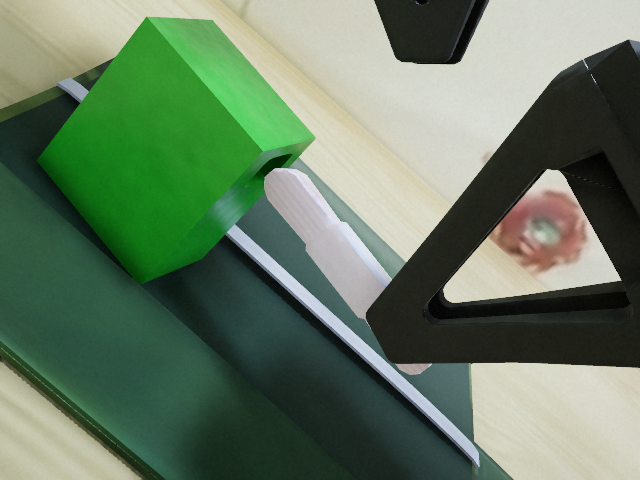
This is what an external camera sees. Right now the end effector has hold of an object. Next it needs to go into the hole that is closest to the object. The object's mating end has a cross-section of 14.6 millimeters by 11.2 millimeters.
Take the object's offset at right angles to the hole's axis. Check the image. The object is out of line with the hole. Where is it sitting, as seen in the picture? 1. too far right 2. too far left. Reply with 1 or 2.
1
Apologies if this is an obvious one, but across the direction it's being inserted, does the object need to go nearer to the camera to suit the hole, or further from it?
further
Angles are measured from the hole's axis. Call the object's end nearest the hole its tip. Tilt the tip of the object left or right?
Left
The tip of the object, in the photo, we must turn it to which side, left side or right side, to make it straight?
left
